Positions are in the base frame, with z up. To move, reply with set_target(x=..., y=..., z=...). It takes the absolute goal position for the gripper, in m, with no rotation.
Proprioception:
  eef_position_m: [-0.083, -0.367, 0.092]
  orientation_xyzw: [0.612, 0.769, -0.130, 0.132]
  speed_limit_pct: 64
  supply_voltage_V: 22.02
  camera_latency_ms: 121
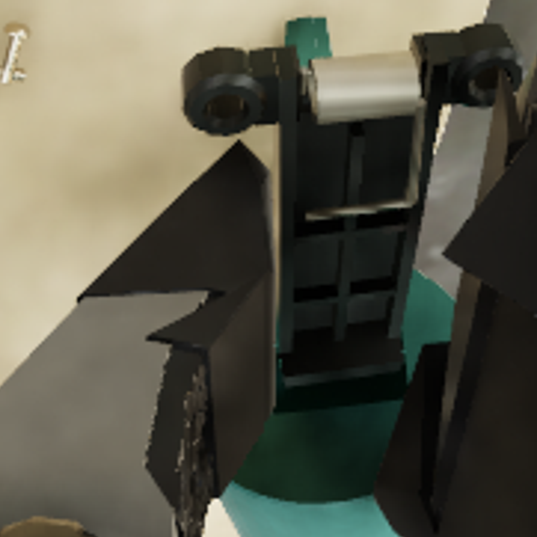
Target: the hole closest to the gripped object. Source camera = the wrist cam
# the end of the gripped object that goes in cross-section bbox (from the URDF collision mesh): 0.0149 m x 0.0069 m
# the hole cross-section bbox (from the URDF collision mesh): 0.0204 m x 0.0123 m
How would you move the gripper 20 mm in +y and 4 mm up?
set_target(x=-0.083, y=-0.347, z=0.096)
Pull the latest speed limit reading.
64%
